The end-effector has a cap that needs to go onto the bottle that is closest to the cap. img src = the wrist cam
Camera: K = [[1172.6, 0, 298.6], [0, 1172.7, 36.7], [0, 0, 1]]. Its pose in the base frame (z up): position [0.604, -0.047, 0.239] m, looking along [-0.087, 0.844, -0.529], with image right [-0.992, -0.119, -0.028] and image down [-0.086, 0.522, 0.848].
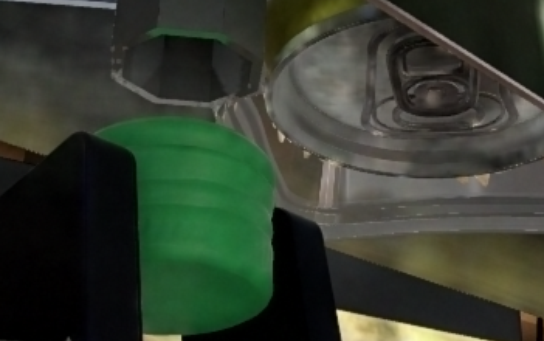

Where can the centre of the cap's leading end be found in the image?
(171, 162)

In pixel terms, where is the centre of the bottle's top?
(186, 70)

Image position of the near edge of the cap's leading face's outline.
(175, 110)

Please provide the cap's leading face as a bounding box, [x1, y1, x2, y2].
[68, 110, 273, 207]

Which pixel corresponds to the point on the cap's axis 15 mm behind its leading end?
(164, 275)

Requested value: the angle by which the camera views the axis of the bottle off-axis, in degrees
60 deg

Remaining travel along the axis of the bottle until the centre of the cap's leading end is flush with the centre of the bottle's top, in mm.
12.1 mm

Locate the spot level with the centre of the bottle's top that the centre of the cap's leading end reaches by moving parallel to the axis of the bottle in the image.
(179, 78)

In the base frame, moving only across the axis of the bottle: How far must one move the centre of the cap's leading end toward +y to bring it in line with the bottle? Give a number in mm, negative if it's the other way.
-2.3

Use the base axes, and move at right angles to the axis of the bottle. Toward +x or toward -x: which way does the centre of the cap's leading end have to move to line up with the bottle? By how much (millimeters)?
-x, 0.8 mm

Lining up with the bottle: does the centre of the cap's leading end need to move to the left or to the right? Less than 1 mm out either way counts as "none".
none

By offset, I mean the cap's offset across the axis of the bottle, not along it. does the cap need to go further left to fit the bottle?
no

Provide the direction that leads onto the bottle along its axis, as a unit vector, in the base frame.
[0.00, 0.00, -1.00]

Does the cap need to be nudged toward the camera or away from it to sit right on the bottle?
Toward it

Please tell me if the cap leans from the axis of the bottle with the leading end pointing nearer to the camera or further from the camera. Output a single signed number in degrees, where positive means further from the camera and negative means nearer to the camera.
3

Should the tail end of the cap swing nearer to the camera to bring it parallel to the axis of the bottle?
no

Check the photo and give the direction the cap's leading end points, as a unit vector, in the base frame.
[0.03, 0.05, -1.00]

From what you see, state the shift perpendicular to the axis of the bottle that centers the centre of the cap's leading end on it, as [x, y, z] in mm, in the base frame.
[-0.8, -2.3, 0.0]

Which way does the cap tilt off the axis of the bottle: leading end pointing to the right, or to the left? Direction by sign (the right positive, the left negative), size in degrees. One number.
-2

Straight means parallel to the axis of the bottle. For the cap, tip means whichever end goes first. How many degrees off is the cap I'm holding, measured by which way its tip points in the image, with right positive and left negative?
-2°
